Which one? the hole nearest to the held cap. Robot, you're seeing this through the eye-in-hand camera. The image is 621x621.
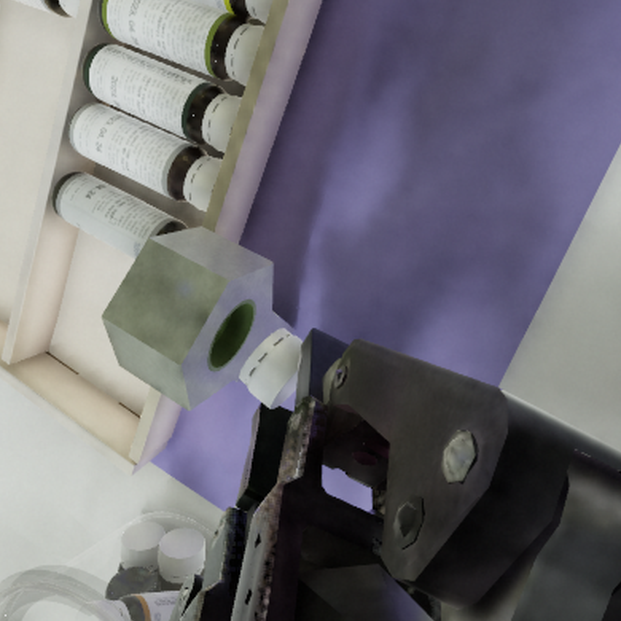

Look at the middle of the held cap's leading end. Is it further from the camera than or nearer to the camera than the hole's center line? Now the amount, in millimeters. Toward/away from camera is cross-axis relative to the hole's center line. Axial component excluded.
further, 0.1 mm
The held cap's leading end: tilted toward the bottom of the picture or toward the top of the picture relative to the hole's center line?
up
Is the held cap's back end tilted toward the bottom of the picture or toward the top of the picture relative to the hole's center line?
down
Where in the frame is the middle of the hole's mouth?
(232, 335)
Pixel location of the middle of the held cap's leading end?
(262, 353)
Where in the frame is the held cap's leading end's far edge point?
(269, 357)
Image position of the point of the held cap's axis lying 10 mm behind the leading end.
(286, 375)
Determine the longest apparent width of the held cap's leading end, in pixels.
67 px
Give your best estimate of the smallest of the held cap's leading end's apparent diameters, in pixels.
16 px
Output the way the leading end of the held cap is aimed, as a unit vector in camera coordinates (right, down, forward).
[-0.74, -0.60, 0.30]
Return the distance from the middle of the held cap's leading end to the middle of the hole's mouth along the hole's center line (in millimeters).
11.6 mm
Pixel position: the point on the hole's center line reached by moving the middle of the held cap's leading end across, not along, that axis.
(263, 352)
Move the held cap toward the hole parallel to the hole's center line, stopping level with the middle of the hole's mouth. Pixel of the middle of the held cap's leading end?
(232, 336)
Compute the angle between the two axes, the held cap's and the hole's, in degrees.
12°
